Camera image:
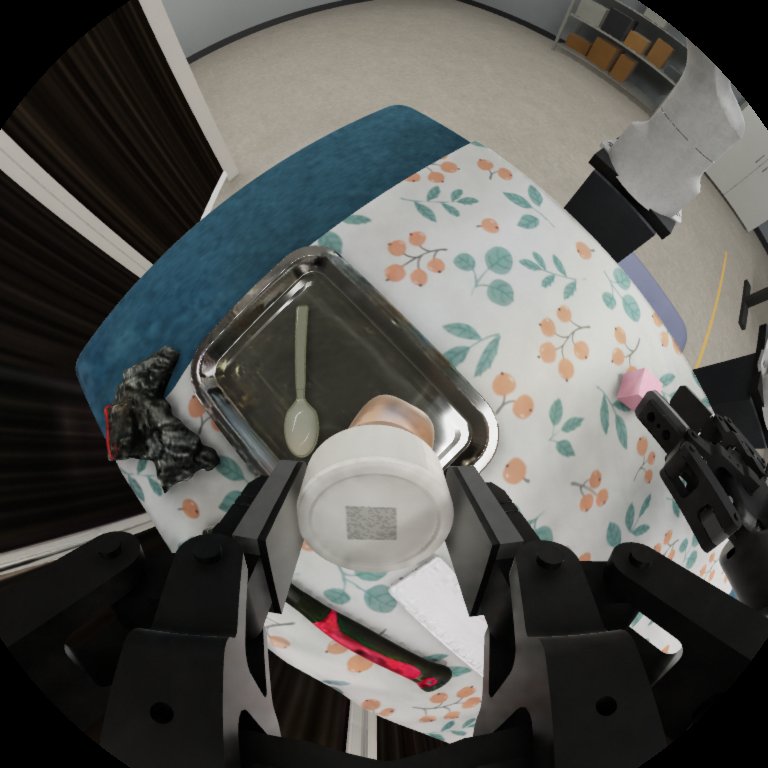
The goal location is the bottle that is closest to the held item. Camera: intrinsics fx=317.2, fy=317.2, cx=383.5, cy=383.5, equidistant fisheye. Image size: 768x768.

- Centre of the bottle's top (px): (379,473)
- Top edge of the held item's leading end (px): (374,423)
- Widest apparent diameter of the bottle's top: 105 px
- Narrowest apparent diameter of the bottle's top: 102 px
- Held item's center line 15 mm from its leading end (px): (374,519)
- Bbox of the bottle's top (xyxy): [327, 421, 431, 523]
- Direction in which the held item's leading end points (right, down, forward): [-0.03, -0.32, 0.95]
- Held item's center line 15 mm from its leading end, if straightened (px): (374,496)
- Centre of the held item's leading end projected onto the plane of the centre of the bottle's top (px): (374,477)
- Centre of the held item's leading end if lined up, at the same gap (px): (380,480)
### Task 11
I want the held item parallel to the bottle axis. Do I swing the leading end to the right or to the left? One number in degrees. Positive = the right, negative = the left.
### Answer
0
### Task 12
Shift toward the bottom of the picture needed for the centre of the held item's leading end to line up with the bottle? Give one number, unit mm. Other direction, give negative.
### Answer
-1.6
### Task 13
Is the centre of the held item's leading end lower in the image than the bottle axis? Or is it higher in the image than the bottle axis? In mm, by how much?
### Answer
Lower, 1.6 mm
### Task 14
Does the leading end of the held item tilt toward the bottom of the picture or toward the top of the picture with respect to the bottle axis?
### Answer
Up
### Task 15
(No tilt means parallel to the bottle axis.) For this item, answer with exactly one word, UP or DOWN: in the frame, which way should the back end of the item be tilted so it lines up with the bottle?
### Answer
UP
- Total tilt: 27 deg
